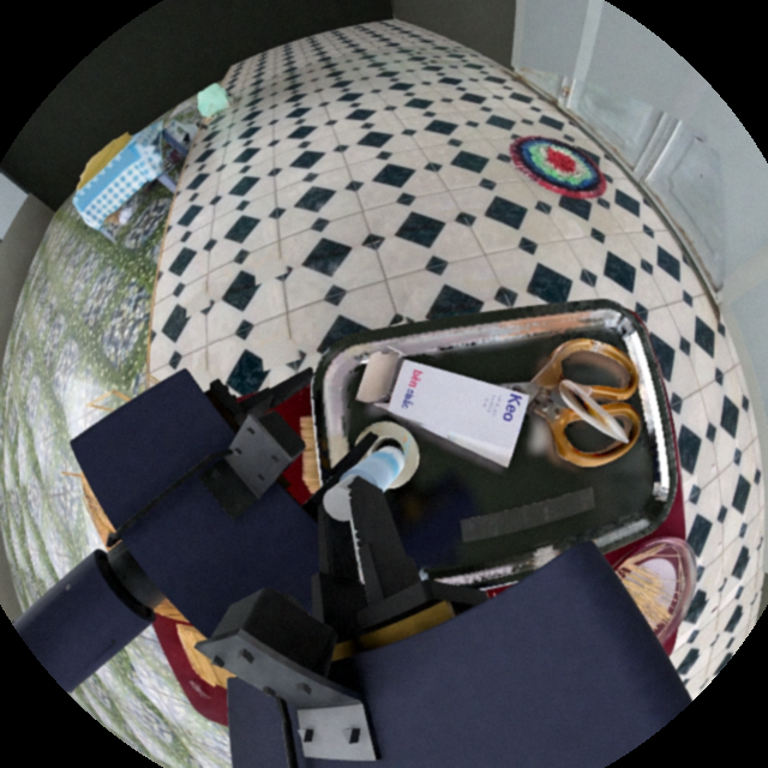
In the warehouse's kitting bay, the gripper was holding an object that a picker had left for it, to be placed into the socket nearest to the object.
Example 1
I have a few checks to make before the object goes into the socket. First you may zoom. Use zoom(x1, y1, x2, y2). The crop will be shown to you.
zoom(340, 380, 460, 500)
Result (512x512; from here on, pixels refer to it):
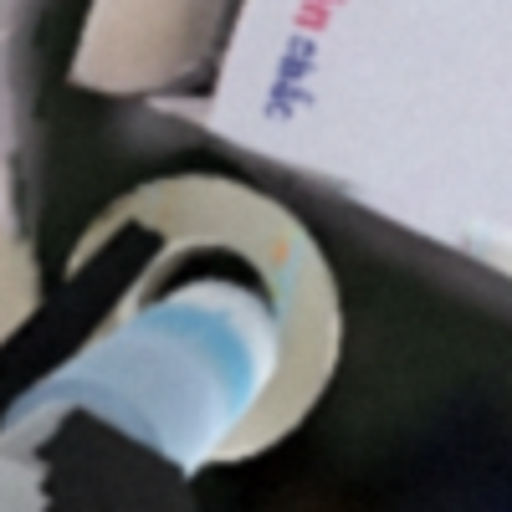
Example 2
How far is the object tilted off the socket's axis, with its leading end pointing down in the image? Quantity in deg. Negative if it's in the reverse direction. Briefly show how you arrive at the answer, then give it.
Leading end at (214,342)
50 mm back along its center line: (114,431)
If it were straight, that would be at (169,348)
The difference has a component of 84.5 px down in the image
At about 7.74 px/mm, that's 84.5 / 7.74 = 10.9 mm
Its back end leans asin(10.9 / 50) = 13° that way, so its leading end points up in the image
So: -13
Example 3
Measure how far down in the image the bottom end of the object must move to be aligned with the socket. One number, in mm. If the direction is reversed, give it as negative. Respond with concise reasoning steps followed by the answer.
Leading end at (214,342), socket at (196,319)
Gap along the axis ≈ 5.5 mm
Pushed straight in, it lands at (218,341)
Its miss has a component of 22.5 px down in the image
Scale that way ≈ 5.88 px/mm
Offset = 22.5 / 5.88 = 3.8 mm
So: -3.8
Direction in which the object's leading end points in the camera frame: [0.27, 0.00, 0.96]
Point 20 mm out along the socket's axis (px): (179,319)
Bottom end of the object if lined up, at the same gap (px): (191,319)
